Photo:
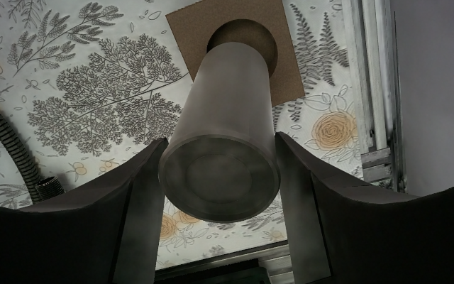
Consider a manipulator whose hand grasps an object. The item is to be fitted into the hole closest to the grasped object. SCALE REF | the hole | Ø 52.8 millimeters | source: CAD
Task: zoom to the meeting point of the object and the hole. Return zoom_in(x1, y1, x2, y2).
zoom_in(150, 0, 430, 280)
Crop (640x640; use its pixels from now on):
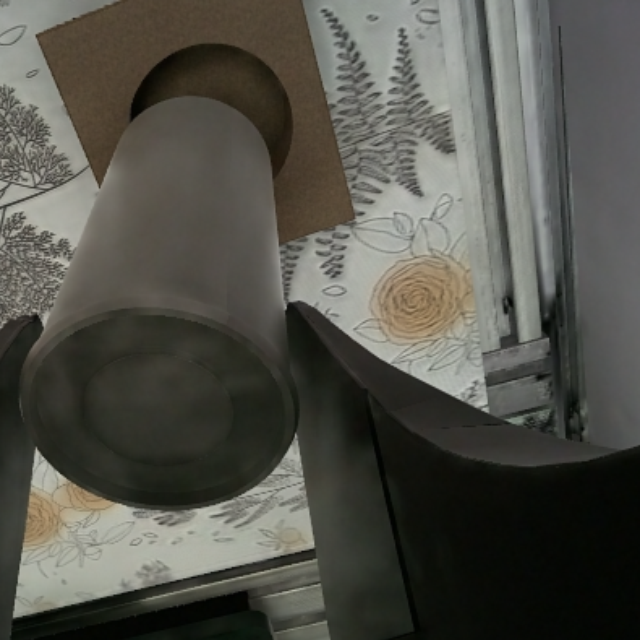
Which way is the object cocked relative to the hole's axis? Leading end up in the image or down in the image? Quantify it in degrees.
Up, 8°
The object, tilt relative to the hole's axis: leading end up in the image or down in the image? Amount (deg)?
Up, 8°
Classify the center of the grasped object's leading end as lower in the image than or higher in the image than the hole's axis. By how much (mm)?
Lower, 11.5 mm
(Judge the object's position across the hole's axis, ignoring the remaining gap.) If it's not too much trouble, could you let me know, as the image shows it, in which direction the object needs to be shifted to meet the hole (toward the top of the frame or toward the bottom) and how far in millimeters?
Toward the top of the frame, 11.5 mm
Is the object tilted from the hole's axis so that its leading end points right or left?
Right
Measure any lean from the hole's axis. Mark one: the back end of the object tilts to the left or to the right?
left
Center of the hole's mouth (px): (210, 132)
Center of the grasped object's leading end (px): (191, 173)
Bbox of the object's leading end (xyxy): [114, 95, 269, 242]
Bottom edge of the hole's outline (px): (208, 212)
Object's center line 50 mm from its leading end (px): (180, 251)
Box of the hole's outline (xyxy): [127, 43, 292, 211]
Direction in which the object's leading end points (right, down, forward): [0.08, -0.58, 0.81]
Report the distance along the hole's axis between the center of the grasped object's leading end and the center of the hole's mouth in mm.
Can't tell exactly from nearly end-on: roughly 0 to 12 mm. A look from the side would help.
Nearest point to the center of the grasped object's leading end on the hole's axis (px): (211, 137)
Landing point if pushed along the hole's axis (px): (191, 168)
